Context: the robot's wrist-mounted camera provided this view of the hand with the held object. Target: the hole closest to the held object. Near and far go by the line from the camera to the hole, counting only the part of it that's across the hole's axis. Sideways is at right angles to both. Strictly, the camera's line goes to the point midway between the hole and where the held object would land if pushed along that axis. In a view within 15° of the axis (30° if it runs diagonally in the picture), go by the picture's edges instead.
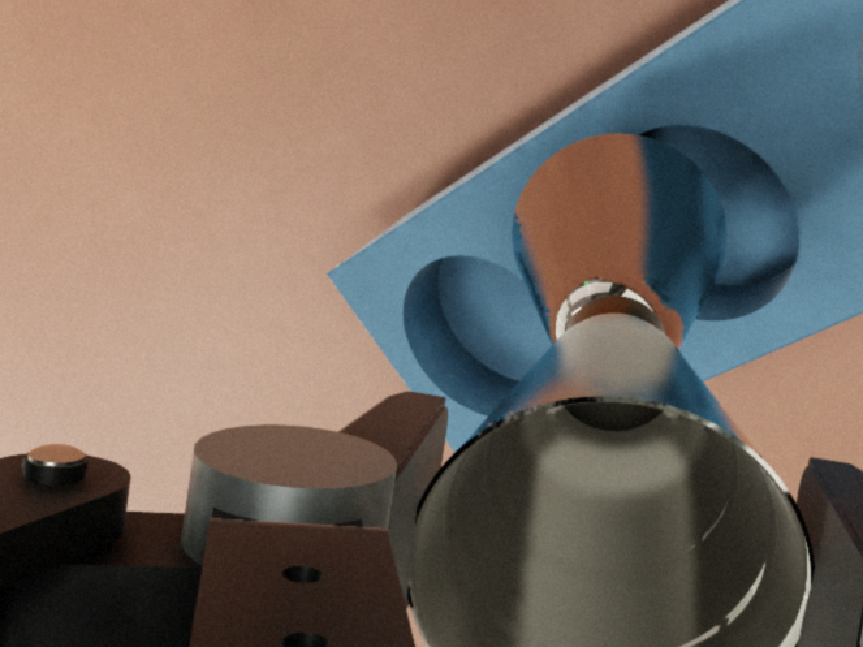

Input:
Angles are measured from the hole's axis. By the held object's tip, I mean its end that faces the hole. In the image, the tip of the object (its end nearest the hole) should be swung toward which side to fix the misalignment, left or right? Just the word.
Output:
right
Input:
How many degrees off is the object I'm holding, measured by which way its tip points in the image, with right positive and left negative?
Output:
-13.4°
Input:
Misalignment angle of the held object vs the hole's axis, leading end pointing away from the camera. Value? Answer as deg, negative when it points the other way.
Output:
19.1
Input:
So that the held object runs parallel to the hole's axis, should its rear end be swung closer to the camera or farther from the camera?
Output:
Farther
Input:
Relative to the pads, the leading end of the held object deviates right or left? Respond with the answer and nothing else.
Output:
Left
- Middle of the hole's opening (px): [693, 225]
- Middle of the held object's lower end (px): [618, 236]
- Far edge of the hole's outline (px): [635, 290]
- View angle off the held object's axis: 19.6°
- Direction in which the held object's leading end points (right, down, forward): [0.06, -0.28, 0.96]
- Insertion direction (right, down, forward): [0.43, -0.37, 0.82]
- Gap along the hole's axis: 17.3 mm
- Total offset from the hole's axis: 11.3 mm
